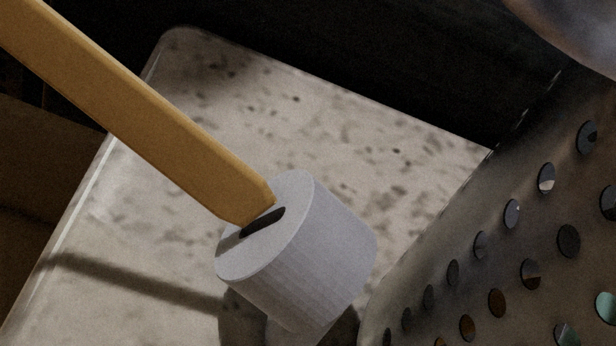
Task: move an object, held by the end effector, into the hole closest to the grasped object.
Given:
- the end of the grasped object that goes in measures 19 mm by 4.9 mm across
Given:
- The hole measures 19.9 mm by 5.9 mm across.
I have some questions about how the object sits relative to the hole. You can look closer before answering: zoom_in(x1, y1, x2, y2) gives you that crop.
zoom_in(40, 50, 290, 300)
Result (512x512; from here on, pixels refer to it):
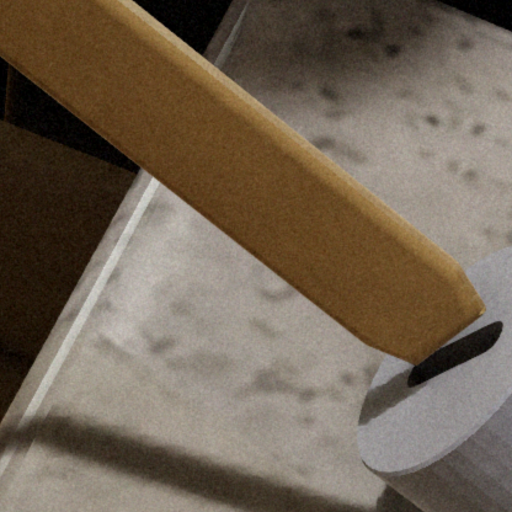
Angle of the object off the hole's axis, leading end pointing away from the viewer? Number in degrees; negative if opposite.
0
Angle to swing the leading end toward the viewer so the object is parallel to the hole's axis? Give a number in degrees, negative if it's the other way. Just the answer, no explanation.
0
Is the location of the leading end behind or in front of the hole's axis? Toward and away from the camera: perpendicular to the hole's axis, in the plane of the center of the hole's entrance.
In front
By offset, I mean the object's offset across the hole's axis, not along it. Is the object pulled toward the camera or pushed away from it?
pulled
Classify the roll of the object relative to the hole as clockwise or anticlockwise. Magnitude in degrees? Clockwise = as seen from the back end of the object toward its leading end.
16° anticlockwise
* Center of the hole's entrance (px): [454, 354]
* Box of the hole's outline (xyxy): [407, 321, 502, 387]
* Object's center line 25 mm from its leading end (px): [322, 228]
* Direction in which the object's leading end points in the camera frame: [0.68, 0.61, 0.42]
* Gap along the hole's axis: 2.9 mm
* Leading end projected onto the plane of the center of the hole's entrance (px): [466, 348]
